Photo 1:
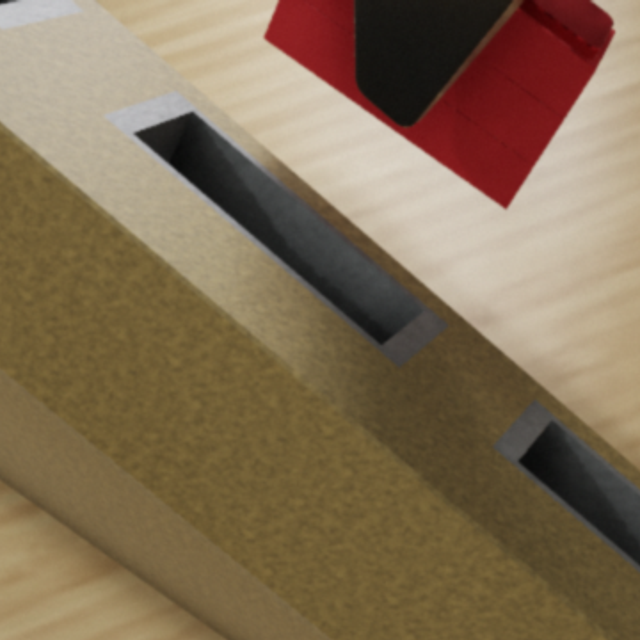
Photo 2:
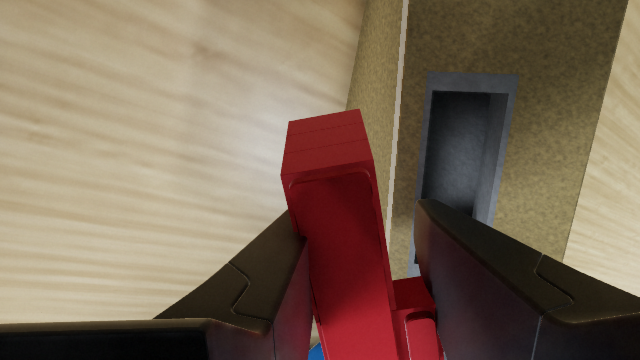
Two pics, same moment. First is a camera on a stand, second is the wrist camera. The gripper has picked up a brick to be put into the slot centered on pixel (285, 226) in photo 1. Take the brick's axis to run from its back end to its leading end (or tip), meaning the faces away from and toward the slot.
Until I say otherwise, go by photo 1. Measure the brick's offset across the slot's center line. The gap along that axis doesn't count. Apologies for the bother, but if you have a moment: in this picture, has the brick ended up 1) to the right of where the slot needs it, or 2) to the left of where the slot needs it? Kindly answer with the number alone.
1
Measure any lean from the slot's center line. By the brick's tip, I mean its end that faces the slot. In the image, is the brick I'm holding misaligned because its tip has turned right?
Yes
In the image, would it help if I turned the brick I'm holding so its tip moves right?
No
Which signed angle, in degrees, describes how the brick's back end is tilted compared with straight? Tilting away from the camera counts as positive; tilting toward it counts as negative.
-7.0°
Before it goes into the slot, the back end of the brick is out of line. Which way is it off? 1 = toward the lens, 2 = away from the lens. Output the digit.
1
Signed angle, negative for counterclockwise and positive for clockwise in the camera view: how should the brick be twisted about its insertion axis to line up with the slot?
11.1°
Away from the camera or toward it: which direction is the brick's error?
Away from the camera.
